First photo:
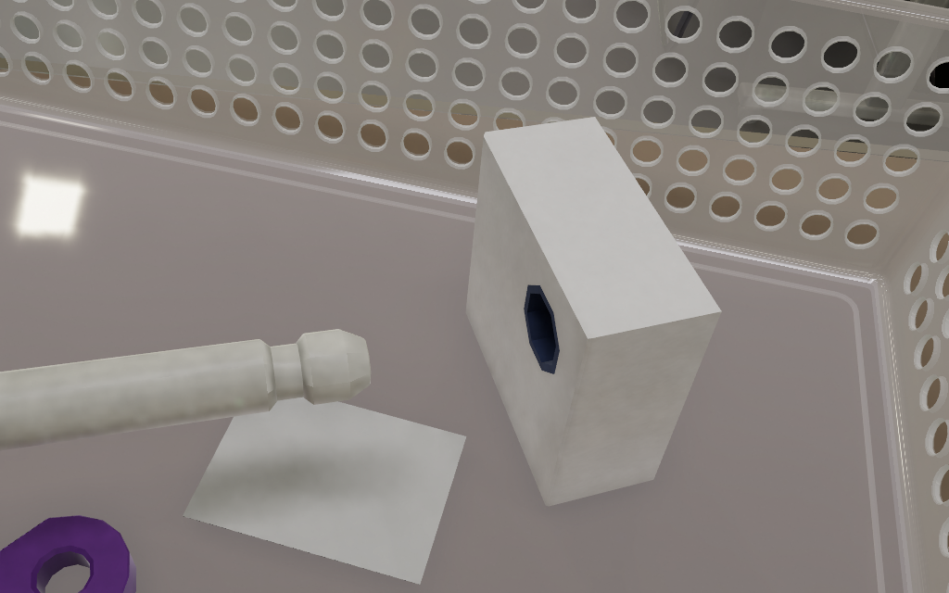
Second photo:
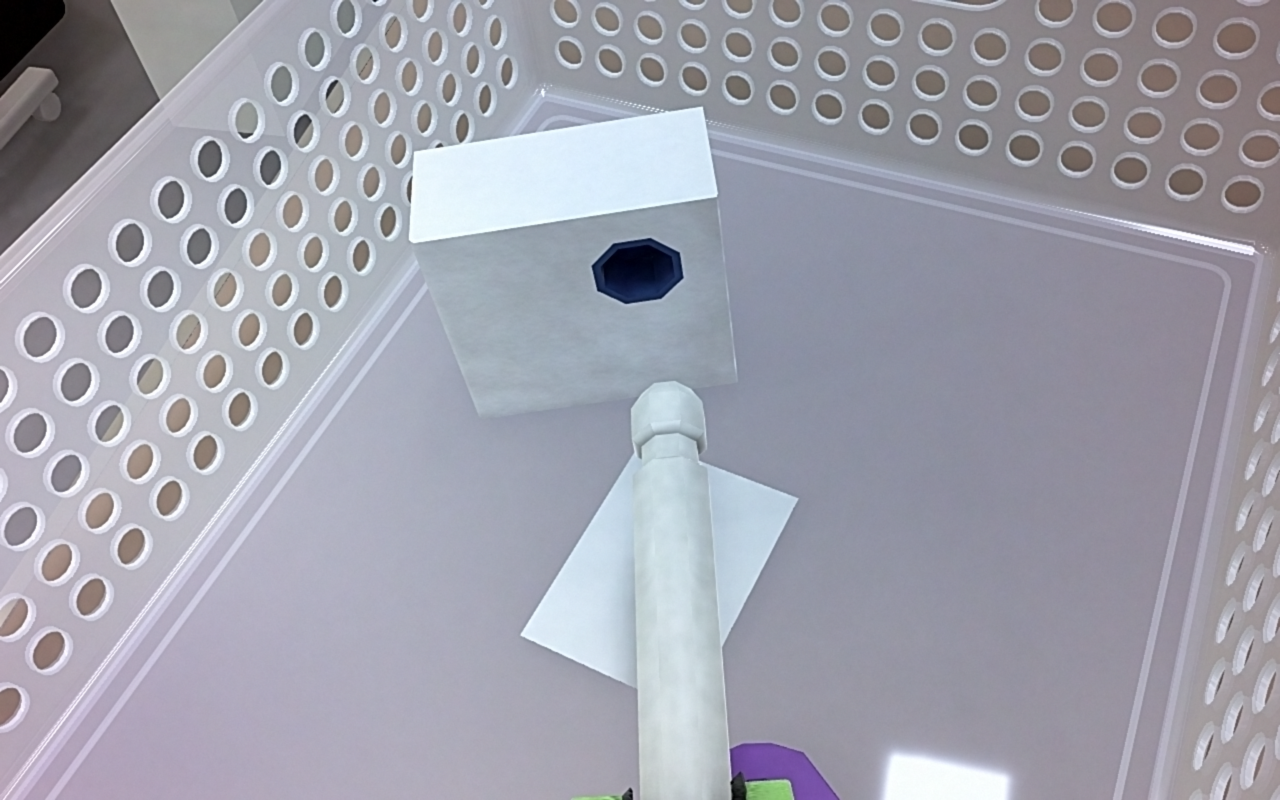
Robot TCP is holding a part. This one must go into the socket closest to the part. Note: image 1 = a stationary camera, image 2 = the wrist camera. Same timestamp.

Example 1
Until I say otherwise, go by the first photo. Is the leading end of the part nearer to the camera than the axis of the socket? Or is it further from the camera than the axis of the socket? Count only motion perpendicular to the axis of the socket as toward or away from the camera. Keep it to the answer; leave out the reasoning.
nearer
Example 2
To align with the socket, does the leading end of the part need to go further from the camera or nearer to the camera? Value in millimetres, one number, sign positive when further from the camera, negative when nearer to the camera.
5.6
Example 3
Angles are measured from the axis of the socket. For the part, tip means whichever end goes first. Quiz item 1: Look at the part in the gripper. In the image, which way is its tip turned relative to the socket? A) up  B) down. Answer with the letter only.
B
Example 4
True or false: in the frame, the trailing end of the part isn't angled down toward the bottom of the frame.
True
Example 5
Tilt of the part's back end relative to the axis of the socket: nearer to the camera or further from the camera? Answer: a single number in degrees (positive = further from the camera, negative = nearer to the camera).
0
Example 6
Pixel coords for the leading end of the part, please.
(366, 360)
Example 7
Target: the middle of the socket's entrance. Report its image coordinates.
(540, 328)
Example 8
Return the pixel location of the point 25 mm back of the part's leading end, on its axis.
(220, 380)
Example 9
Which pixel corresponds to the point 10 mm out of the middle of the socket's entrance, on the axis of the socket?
(491, 338)
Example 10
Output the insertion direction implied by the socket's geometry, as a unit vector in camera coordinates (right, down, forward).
[0.95, -0.18, 0.26]
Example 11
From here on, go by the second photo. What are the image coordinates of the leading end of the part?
(667, 396)
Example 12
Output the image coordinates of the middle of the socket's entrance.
(638, 272)
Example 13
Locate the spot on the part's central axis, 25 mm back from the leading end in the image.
(673, 518)
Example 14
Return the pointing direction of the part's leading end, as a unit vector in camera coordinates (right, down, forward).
[-0.02, -0.77, 0.64]
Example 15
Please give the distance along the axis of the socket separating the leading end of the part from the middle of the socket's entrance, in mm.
34.7
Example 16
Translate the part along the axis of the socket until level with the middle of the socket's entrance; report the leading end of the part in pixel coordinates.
(650, 252)
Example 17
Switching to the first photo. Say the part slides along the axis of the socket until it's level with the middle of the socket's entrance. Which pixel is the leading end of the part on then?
(549, 324)
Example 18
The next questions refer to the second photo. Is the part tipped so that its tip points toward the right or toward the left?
Its tip points toward the right.
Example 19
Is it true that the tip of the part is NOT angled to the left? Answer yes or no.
yes
